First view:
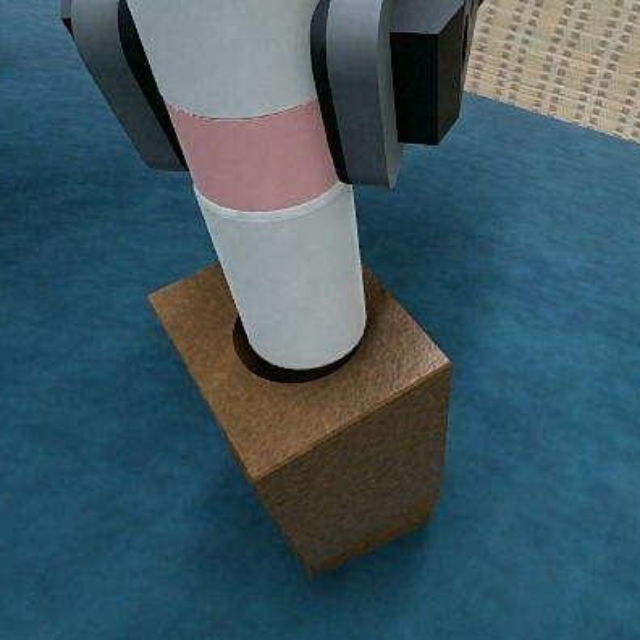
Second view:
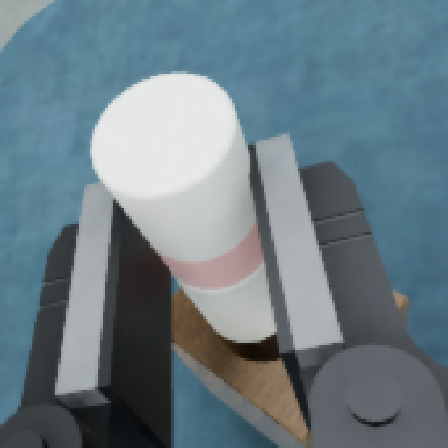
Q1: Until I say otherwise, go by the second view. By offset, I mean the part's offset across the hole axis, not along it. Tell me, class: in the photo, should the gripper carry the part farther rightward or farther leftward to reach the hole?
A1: It should carry it farther rightward.
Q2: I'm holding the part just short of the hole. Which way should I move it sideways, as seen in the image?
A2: Right.
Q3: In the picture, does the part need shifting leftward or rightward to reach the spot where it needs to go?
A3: It needs shifting rightward.
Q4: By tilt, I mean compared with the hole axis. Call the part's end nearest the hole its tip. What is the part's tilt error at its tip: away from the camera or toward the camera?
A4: The tip is off by 5° away from the camera.
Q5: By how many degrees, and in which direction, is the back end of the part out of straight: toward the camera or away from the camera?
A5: 5°, toward the camera
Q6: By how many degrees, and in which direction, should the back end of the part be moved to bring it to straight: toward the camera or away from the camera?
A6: 5°, away from the camera
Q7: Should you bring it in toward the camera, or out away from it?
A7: In toward the camera
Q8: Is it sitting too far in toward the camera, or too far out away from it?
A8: Too far out away from it
